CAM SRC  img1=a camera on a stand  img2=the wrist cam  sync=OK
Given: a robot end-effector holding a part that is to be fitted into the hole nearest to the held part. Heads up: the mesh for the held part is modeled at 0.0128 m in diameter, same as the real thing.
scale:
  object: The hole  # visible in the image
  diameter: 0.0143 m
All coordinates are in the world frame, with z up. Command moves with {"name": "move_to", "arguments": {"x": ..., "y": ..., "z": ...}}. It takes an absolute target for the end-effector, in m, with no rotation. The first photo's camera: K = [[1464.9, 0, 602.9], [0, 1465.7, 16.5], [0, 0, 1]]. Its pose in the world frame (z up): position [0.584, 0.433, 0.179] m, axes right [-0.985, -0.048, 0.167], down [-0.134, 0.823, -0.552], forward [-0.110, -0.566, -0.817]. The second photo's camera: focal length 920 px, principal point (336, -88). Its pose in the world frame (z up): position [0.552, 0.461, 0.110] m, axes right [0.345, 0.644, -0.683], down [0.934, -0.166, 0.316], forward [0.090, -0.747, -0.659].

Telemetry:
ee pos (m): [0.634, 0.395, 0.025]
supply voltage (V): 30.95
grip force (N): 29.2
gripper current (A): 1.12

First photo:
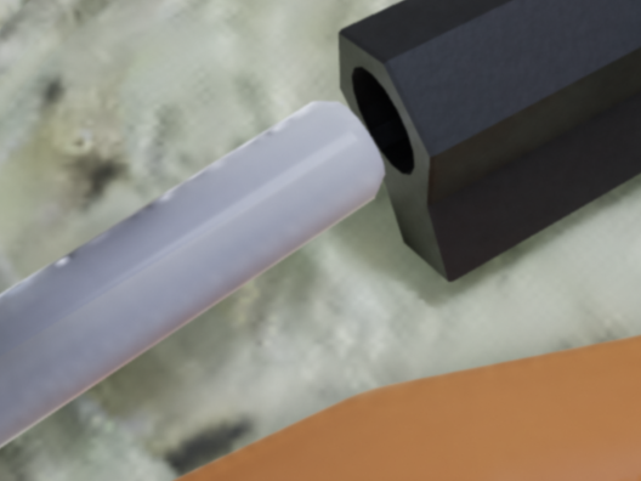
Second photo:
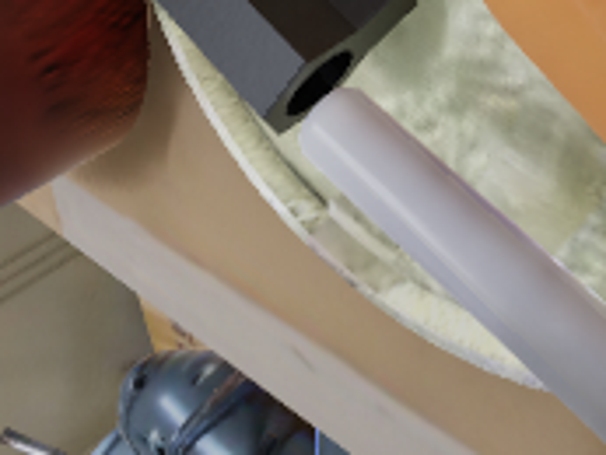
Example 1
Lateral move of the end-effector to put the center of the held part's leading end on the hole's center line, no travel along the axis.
{"name": "move_to", "arguments": {"x": 0.636, "y": 0.392, "z": 0.019}}
